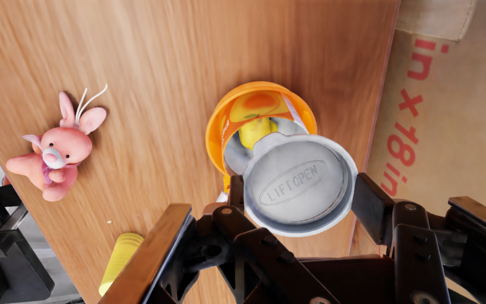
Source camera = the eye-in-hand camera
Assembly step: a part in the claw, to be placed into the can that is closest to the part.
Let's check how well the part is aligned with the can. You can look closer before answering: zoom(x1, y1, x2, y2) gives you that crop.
zoom(150, 50, 380, 280)
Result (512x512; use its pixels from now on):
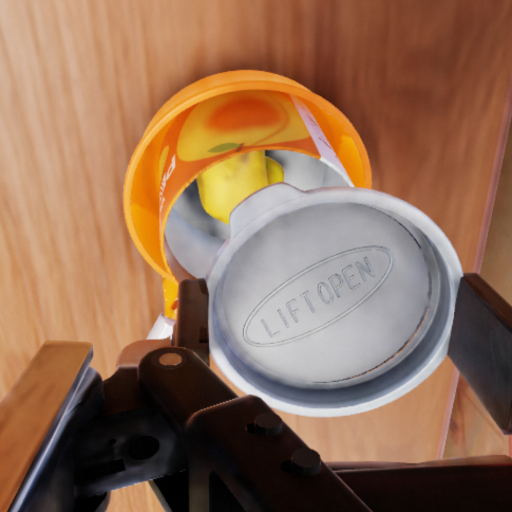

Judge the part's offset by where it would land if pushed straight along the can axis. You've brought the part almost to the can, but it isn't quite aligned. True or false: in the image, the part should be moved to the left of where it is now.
True

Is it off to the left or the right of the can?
right

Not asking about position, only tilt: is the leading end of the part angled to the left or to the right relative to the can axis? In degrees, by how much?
1 degree right

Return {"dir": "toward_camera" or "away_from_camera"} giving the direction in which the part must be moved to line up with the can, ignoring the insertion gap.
{"dir": "away_from_camera"}

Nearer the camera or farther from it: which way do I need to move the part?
Farther from it.

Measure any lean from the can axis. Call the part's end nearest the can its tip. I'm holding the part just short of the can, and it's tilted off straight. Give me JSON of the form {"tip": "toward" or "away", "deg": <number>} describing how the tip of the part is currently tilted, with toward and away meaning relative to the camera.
{"tip": "away", "deg": 9}
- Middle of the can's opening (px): (263, 239)
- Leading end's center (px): (325, 295)
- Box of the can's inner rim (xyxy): [166, 150, 361, 316]
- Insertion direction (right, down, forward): [-0.07, -0.53, 0.85]
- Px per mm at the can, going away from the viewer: 2.7
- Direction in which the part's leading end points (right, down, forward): [-0.01, -0.40, 0.92]
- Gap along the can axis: 35 mm
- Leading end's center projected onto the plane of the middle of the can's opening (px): (299, 225)
